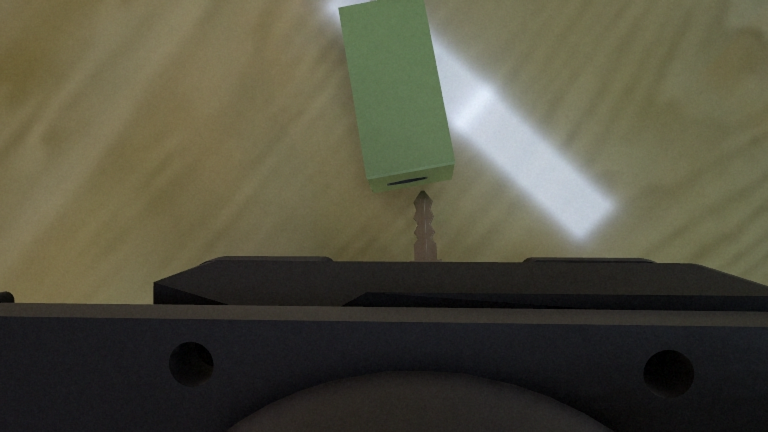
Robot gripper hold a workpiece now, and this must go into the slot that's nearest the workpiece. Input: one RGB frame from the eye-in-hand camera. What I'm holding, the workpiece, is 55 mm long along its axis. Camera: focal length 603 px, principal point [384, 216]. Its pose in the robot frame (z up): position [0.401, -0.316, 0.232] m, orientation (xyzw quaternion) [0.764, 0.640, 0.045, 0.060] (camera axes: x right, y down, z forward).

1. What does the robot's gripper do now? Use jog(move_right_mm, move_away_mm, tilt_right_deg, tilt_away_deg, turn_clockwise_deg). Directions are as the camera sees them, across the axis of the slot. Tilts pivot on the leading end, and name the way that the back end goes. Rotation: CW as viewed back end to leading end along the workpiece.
jog(-3.4, -2.8, 7, 7, 0)
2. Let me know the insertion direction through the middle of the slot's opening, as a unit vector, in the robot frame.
[-0.95, 0.00, -0.32]
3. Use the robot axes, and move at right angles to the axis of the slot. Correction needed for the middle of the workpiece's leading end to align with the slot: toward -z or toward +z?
+z
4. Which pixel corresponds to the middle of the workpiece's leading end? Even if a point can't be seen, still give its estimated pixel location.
[422, 191]
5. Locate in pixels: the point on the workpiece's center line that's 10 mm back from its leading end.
[424, 229]
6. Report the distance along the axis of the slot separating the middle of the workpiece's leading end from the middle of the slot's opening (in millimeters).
2.6 mm
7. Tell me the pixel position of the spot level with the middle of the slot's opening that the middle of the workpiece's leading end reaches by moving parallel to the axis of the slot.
[420, 181]
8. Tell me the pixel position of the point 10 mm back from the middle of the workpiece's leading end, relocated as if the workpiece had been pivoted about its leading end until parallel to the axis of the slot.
[429, 229]
